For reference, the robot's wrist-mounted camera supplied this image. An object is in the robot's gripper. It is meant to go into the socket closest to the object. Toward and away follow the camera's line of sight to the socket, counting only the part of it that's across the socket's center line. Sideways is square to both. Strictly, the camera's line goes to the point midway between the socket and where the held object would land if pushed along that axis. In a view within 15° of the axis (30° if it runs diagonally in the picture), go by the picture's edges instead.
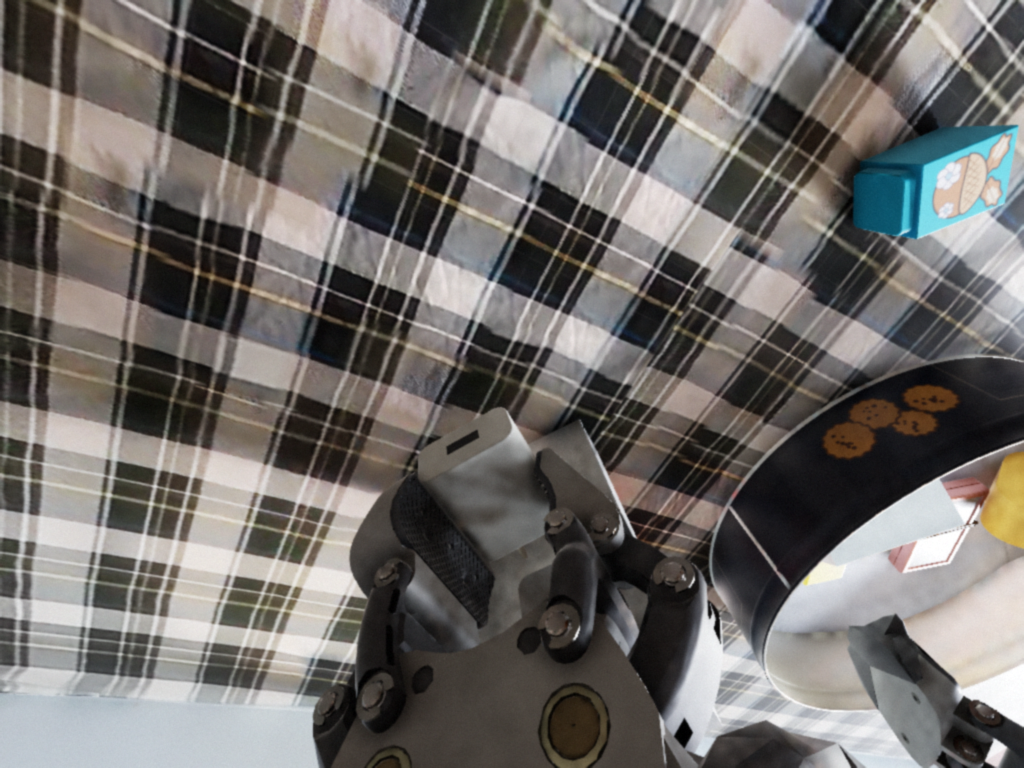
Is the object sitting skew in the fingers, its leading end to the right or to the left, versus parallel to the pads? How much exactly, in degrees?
0°

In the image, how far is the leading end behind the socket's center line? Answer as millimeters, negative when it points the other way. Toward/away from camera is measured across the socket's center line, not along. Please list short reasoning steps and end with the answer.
Leading end at (538, 547), socket at (564, 585)
Gap along the axis ≈ 3.1 mm
Pushed straight in, it lands at (541, 551)
Its miss has a component of 40.1 px away from the viewer
Scale that way ≈ 2.03 px/mm
Offset = 40.1 / 2.03 = 19.8 mm
Final answer: 19.8

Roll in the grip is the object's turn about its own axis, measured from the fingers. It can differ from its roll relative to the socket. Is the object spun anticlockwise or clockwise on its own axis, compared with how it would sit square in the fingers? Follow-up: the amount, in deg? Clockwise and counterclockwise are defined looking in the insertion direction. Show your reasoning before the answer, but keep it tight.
Across its leading end, its midline runs from (524, 555) to (553, 540)
Square in the fingers, that would run from (523, 553) to (553, 541)
So it's rolled about 7° anticlockwise
Final answer: Anticlockwise, 7°

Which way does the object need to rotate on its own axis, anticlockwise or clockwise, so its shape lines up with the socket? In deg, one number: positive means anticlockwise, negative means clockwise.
-5

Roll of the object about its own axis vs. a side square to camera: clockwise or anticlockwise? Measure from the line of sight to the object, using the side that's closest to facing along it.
Clockwise

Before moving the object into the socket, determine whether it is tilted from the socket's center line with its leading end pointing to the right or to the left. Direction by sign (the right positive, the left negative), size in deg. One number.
-1

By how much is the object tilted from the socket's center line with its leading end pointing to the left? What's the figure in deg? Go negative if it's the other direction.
1

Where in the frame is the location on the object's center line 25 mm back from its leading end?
(512, 510)

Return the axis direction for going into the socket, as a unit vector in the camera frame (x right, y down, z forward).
[0.46, 0.75, 0.48]

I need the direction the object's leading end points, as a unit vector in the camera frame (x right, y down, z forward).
[0.45, 0.76, 0.47]

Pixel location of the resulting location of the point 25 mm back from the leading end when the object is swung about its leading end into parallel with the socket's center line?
(511, 511)

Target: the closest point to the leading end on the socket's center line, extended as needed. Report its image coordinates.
(561, 581)

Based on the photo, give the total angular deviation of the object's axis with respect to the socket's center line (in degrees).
1°
